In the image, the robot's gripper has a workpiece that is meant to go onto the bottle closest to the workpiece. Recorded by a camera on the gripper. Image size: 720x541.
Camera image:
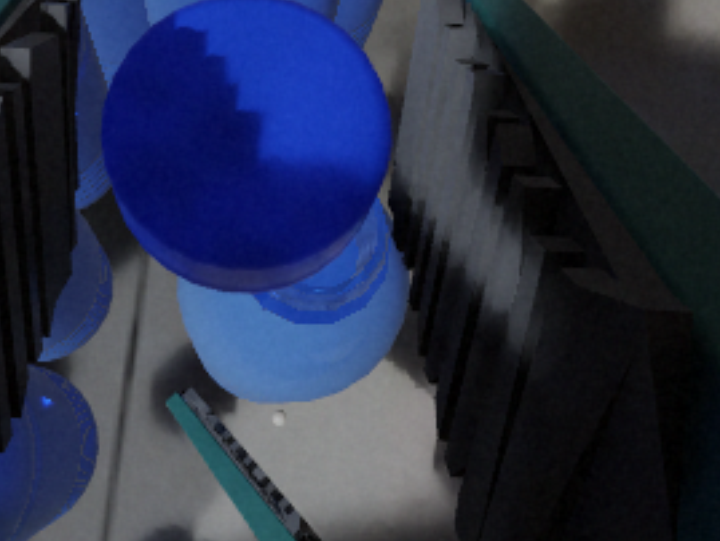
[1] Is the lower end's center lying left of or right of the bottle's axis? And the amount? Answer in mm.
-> Left, 15.4 mm

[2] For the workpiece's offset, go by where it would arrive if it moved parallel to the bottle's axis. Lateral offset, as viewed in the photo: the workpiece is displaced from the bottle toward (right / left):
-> Left

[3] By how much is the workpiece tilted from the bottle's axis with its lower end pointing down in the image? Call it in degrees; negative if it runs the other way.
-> +1

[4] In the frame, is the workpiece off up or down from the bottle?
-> down

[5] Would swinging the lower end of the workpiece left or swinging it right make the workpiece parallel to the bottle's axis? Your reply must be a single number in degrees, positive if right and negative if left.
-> 0
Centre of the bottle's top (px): (320, 227)
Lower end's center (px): (243, 160)
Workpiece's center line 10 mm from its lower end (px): (245, 130)
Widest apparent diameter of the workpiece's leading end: 264 px
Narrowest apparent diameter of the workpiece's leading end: 252 px
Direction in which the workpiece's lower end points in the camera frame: [0.01, 0.35, 0.94]

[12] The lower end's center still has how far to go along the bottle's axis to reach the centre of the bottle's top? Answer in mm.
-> Hard to tell when looking along the axis: about 57 to 73 mm. A look from the side would settle it.
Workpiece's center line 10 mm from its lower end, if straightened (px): (246, 131)
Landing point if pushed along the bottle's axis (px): (235, 254)
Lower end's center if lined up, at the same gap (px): (380, 118)
